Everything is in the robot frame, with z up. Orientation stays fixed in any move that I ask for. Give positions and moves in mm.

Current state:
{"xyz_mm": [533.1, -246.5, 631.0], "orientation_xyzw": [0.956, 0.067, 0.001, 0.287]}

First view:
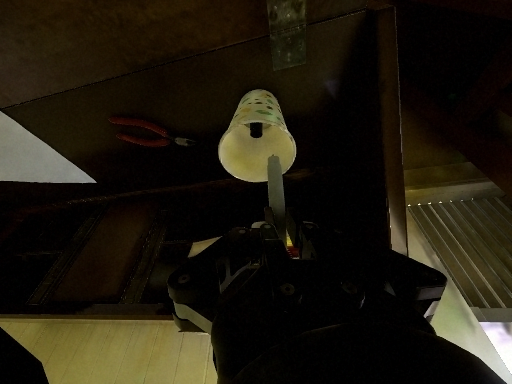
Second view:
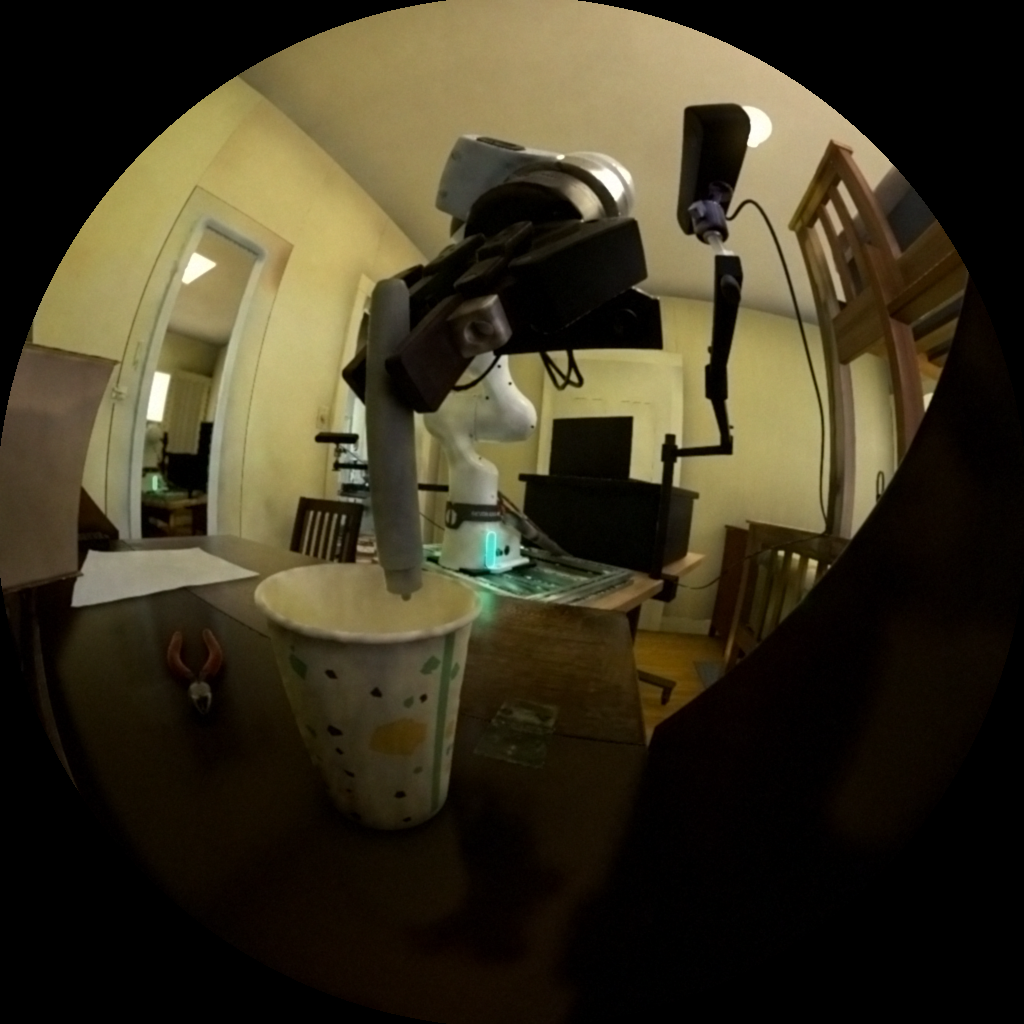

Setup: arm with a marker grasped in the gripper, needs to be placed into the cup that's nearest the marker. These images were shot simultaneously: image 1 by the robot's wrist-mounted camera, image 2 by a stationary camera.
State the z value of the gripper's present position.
631.0

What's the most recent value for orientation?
[0.956, 0.067, 0.001, 0.287]
